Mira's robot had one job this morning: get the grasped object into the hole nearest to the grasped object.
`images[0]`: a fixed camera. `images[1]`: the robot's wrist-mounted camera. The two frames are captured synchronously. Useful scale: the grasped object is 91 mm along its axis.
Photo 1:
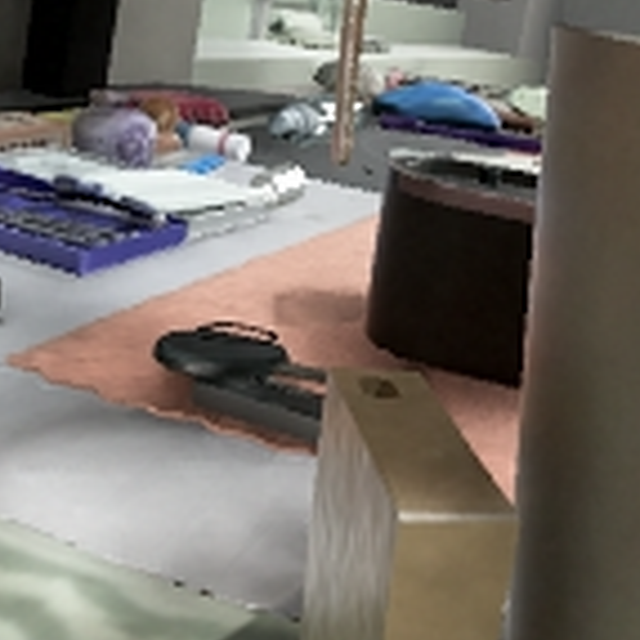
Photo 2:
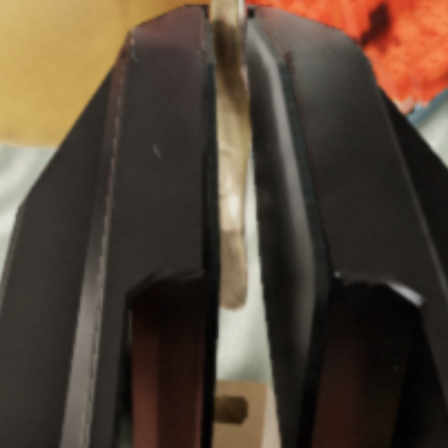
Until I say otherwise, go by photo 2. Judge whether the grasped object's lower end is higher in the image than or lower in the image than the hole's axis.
Higher
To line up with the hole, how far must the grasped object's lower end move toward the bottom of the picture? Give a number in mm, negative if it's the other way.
6
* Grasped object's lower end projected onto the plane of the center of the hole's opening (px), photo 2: (268, 370)
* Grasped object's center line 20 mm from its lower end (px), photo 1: (352, 21)
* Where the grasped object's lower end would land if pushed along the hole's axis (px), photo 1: (312, 364)
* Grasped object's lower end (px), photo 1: (340, 165)
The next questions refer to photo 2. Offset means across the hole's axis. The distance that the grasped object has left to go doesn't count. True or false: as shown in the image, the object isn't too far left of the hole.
True
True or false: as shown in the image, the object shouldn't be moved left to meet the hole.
False
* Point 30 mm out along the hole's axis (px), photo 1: (410, 173)
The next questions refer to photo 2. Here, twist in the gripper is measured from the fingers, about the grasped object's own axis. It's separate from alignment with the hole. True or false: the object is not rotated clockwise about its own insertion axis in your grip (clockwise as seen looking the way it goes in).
False
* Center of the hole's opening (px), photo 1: (377, 387)
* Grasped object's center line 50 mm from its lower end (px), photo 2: (230, 146)
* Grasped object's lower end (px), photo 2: (231, 306)
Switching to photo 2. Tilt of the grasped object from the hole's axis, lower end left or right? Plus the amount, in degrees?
Left, 15 deg
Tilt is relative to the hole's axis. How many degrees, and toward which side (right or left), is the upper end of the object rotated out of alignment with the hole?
15° to the right
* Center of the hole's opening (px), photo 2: (229, 409)
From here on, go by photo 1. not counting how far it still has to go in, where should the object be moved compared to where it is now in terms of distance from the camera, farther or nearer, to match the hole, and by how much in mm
nearer, 5 mm
